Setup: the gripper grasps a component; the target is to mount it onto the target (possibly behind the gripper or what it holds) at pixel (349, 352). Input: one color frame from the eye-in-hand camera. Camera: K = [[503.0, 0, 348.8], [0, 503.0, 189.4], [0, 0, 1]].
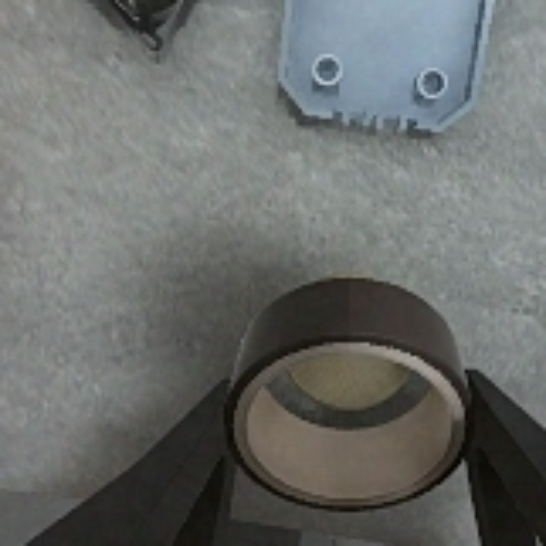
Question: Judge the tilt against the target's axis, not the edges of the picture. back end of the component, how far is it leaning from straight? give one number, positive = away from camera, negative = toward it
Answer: +13.9°
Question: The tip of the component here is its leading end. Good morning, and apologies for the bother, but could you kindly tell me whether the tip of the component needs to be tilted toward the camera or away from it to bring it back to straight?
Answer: Away
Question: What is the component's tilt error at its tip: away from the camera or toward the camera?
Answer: The tip is off by 13.9° toward the camera.
